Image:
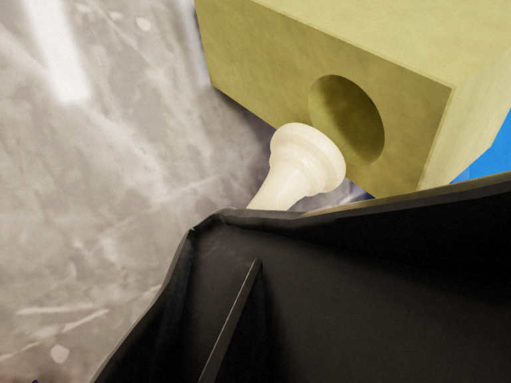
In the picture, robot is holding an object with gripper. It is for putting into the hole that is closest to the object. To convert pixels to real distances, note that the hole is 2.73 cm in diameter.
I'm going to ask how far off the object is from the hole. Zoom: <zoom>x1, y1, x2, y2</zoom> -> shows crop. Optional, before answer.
<zoom>260, 0, 470, 210</zoom>
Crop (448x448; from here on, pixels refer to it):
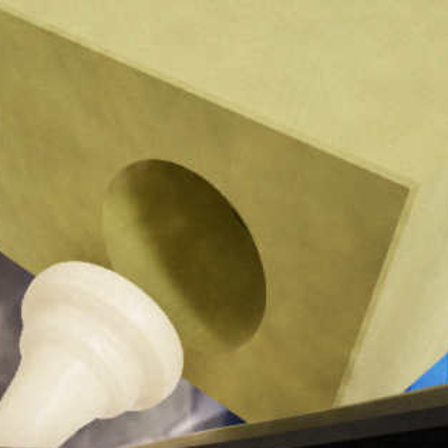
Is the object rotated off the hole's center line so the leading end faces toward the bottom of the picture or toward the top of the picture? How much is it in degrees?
14° up
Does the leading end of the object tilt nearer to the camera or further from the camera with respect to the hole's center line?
further
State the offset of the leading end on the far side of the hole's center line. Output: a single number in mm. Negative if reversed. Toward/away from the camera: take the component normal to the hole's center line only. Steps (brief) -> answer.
Leading end at [108, 328], hole at [177, 261]
Gap along the axis ≈ 6.1 mm
Pushed straight in, it lands at [138, 307]
Its miss has a component of 58.0 px further from the camera
Scale that way ≈ 4.42 px/mm
Offset = 58.0 / 4.42 = 13.1 mm
Answer: 13.1
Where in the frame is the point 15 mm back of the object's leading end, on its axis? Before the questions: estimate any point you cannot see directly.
[47, 401]
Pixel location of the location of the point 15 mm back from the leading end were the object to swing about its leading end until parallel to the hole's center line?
[28, 382]
